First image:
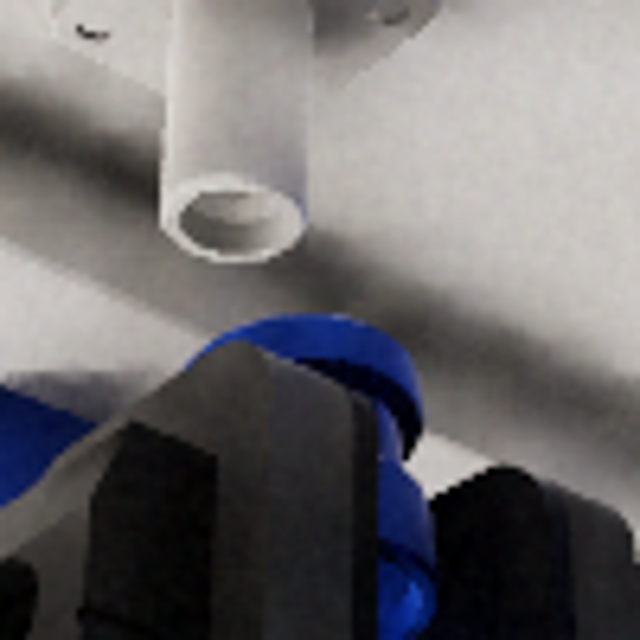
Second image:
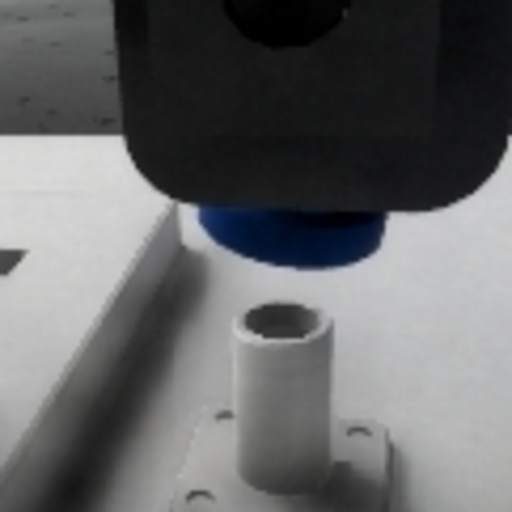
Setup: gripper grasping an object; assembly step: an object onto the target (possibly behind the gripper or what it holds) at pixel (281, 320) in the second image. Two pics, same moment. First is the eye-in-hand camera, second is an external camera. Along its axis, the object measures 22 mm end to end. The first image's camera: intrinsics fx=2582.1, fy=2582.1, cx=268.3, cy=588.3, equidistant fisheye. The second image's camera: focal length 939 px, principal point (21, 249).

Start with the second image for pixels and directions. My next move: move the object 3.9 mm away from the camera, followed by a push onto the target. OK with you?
No. Swing the object's tail end 9 degrees left, pivoting on its leading end. Then make that move, and guide it straight on.
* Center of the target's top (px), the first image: (234, 222)
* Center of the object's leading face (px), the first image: (295, 390)
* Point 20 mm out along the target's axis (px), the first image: (223, 533)
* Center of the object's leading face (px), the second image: (286, 229)
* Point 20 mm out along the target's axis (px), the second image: (279, 88)
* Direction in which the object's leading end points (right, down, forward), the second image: [-0.03, 0.89, 0.46]
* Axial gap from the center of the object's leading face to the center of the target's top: 10.1 mm
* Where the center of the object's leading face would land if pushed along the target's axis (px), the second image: (287, 344)
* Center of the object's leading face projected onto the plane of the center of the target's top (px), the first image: (297, 240)
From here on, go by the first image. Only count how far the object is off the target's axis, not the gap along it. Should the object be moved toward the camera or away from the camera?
toward the camera
